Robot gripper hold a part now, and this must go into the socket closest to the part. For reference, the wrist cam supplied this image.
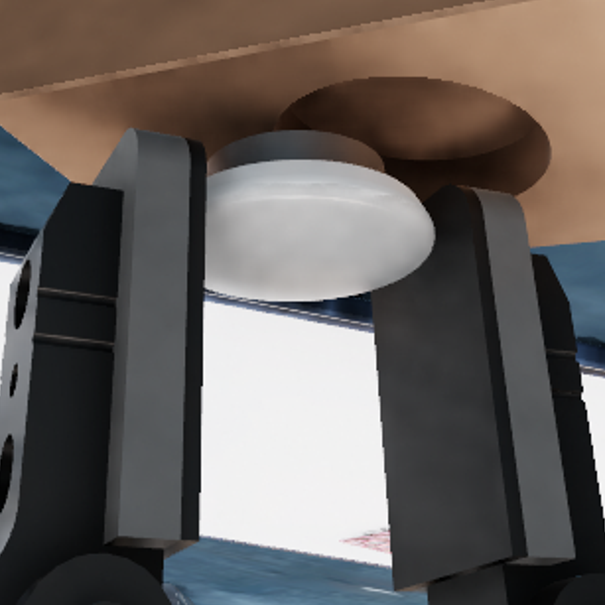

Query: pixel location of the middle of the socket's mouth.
(409, 151)
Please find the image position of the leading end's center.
(294, 173)
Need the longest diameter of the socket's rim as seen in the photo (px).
279 px
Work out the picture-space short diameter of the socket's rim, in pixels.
136 px
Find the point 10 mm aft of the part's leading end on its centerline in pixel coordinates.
(296, 260)
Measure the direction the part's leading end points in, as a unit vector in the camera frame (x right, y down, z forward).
[-0.02, -0.87, 0.50]
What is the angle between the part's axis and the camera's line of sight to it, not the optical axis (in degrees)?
63°
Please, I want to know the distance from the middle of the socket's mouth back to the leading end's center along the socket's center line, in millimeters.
4.1 mm
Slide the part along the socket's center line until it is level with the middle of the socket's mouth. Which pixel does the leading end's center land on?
(298, 140)
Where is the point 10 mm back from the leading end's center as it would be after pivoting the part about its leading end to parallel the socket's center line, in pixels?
(283, 259)
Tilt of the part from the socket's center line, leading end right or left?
Left
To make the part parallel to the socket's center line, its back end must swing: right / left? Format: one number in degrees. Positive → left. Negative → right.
8
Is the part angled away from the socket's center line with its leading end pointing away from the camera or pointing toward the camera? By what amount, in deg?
Toward, 1°
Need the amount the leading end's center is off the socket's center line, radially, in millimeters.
12.1 mm
